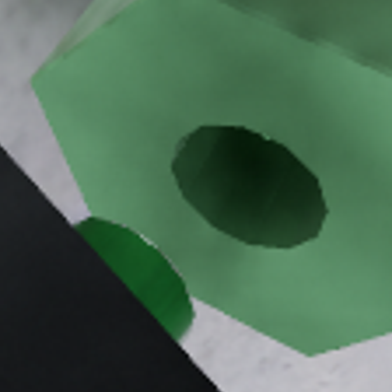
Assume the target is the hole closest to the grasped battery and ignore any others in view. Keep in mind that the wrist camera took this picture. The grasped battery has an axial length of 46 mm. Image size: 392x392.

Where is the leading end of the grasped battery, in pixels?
(136, 271)

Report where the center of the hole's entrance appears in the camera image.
(246, 188)

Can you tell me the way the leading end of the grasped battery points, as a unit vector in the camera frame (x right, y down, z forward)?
[0.60, -0.53, 0.60]

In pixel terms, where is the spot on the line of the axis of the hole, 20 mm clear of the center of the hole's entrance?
(177, 317)

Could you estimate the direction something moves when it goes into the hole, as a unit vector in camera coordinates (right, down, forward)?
[0.45, -0.56, 0.69]

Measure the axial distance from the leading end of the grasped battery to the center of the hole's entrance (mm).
18.4 mm

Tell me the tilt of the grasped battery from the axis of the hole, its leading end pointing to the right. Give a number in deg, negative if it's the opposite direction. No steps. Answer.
10

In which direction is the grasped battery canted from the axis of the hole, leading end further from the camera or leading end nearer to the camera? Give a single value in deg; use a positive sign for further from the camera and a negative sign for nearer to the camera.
-5

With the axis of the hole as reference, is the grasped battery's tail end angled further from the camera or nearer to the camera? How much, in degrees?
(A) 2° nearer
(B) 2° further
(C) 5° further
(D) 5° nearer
C

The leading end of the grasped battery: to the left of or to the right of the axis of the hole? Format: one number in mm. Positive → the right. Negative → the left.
-6.1

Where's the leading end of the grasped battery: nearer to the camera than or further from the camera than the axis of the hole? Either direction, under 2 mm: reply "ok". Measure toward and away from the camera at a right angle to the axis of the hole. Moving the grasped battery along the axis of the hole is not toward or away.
ok

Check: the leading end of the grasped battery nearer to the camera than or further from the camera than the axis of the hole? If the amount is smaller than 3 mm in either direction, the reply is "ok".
ok
